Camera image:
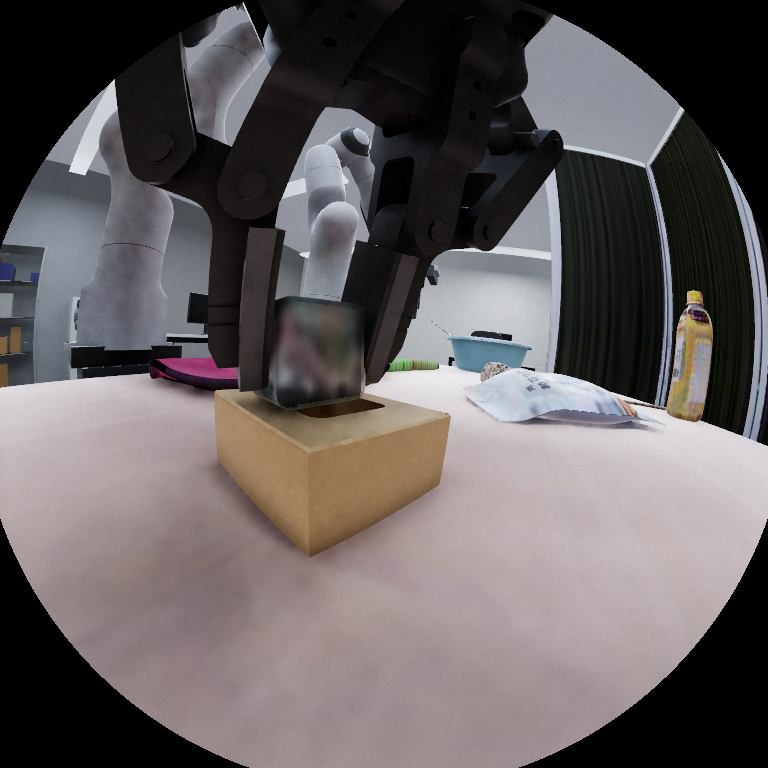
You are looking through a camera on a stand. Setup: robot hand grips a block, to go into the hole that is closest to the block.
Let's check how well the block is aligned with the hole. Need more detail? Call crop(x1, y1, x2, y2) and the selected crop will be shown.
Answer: crop(160, 210, 460, 510)
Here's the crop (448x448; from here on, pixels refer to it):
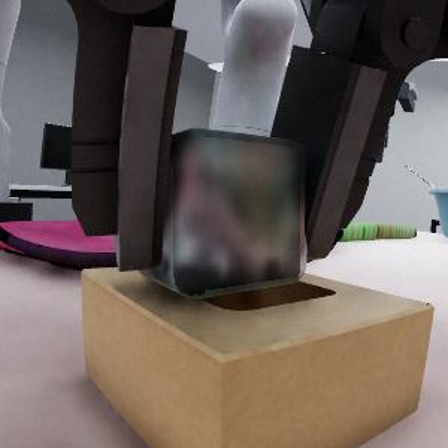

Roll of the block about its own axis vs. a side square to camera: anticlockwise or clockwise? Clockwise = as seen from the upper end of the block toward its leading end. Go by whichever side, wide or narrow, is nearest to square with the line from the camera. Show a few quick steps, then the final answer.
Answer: Across its leading end, its midline runs from [155, 288] to [271, 274]
Square to the camera, that would run from [151, 281] to [283, 279]
So it's rolled about 28° anticlockwise
Answer: anticlockwise

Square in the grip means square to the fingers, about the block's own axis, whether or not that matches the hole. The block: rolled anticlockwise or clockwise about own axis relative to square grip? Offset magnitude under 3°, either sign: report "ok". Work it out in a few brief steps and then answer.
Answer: Across its leading end, its midline runs from [155, 288] to [271, 274]
Square in the fingers, that would run from [152, 285] to [277, 275]
So it's rolled about 11° anticlockwise
Answer: anticlockwise

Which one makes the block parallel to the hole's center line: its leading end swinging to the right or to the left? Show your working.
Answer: Leading end at [217, 280]
20 mm back along its center line: [218, 169]
If it were straight, that would be at [226, 169]
The difference has a component of 7.9 px to the left
At about 5.55 px/mm, that's 7.9 / 5.55 = 1.4 mm
Its upper end leans asin(1.4 / 20) = 4° that way, so its leading end points to the right
Answer: left

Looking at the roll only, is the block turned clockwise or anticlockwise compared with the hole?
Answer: clockwise

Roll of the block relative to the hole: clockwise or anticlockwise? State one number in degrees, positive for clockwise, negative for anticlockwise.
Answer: +5

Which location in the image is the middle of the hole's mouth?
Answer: [244, 285]

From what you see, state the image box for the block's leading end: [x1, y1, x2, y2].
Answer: [132, 265, 315, 304]

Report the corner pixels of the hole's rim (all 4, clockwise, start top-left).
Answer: [146, 274], [253, 268], [350, 294], [231, 313]

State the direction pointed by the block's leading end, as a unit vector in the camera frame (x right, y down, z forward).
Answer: [-0.03, 0.99, 0.14]

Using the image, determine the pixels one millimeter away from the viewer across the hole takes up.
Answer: 1.1

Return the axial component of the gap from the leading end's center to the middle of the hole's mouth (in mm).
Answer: 1.2 mm

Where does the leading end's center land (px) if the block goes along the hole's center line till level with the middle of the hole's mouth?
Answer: [217, 287]

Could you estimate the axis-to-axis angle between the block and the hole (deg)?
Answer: 4°
